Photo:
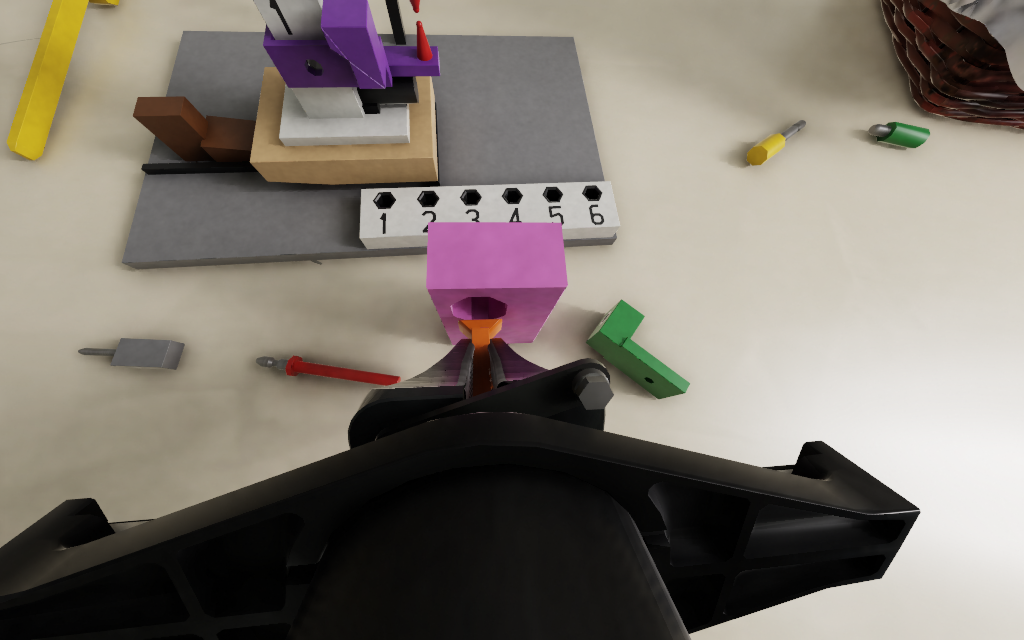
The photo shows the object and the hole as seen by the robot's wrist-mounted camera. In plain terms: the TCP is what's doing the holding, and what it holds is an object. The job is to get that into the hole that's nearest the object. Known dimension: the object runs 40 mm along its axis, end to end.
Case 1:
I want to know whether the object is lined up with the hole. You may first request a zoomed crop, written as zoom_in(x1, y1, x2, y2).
zoom_in(400, 260, 560, 420)
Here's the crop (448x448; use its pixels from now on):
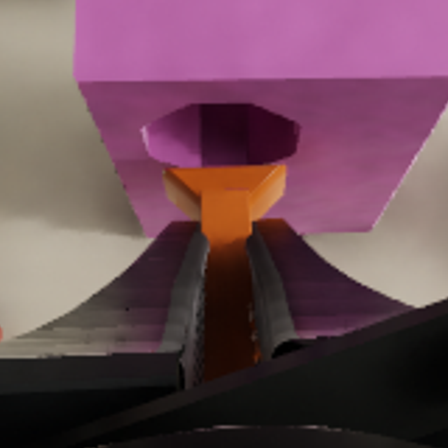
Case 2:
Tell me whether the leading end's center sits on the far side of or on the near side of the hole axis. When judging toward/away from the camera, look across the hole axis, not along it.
far side
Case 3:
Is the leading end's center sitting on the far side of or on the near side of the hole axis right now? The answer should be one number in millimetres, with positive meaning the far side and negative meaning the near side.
+8.5
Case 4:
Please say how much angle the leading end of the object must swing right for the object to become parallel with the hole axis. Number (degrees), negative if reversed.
+0.6
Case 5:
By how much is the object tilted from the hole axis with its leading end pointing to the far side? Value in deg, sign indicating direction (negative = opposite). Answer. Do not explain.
+2.5
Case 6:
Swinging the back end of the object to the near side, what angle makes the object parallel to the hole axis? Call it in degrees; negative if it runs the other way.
-2.5
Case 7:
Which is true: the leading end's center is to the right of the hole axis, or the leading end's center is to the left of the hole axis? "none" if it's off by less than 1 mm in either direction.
none
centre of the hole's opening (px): [222, 141]
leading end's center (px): [225, 177]
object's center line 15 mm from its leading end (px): [227, 270]
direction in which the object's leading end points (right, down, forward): [-0.06, -0.94, 0.33]
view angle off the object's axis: 71.2°
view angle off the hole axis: 71.4°
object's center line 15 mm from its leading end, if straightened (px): [226, 271]
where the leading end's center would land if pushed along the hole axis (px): [224, 158]
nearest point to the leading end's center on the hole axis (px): [222, 161]
